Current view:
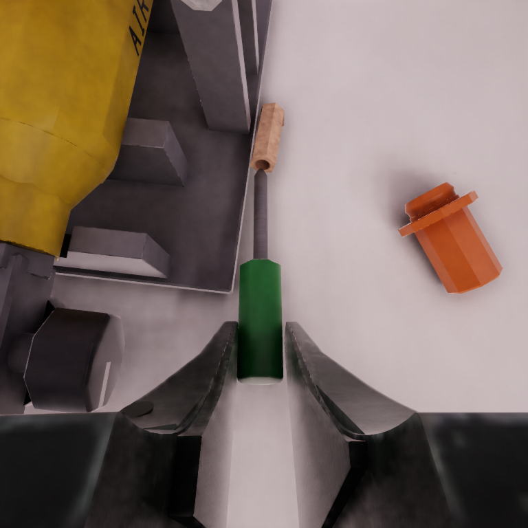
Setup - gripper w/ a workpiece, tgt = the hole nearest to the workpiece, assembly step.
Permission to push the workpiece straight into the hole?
Not yet. Swing the workpiece's rear end 8° left, pivoting on its leading end. Shift the workpiece 2.0 mm toward the camera. Then slide it straight in.

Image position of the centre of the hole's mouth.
(262, 164)

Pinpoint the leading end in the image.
(260, 169)

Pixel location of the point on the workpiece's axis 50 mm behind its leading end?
(260, 268)

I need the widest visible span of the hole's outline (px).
14 px

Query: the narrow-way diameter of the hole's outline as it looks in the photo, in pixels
10 px

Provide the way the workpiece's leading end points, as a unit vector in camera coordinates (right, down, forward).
[0.00, -0.89, 0.45]

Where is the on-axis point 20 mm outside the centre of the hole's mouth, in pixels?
(256, 200)

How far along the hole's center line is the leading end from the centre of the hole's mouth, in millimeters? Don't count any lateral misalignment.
1.3 mm

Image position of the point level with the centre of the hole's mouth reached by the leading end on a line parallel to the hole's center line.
(261, 167)
